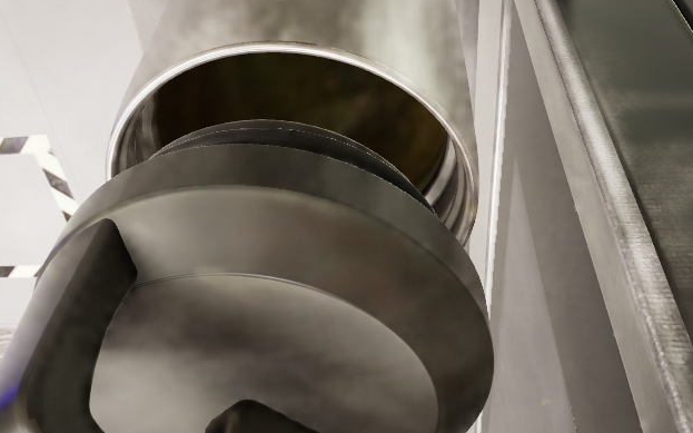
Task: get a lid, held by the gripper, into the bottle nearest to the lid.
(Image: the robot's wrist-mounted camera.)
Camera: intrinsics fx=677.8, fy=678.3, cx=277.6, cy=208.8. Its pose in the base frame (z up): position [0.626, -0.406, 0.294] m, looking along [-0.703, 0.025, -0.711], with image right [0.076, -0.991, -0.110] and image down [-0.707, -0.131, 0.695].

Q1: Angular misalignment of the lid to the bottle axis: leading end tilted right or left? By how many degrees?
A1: right, 1°

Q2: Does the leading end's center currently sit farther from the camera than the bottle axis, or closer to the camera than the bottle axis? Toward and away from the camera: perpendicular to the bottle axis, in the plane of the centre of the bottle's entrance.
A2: farther

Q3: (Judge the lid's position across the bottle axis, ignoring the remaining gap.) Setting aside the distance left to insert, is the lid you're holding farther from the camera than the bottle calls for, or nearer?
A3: Farther

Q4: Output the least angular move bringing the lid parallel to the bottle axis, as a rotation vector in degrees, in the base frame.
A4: [1, -6, 0]

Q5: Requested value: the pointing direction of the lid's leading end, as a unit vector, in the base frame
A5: [-0.10, -0.02, -1.00]

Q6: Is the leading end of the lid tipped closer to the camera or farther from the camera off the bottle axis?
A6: farther

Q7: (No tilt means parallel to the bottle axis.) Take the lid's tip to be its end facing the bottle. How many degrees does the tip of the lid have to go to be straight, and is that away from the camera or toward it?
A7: 6°, toward the camera

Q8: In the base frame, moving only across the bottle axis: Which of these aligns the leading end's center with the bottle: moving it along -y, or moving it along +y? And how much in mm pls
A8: -y, 1 mm

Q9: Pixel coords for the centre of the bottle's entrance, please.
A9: (286, 207)

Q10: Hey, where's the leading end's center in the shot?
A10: (277, 251)

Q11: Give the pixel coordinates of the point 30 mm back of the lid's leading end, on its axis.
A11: (255, 374)

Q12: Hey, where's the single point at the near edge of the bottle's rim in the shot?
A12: (309, 53)

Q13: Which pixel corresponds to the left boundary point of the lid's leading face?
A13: (123, 226)

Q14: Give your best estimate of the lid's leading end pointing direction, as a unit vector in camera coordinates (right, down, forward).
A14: [0.12, -0.62, 0.77]

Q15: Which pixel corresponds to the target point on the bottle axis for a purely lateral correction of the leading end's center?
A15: (283, 232)

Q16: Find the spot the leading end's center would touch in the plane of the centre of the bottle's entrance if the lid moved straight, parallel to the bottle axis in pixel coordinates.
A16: (281, 226)

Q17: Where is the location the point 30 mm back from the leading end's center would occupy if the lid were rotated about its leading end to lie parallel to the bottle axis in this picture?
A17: (258, 385)

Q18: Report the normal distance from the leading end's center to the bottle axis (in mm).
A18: 6 mm
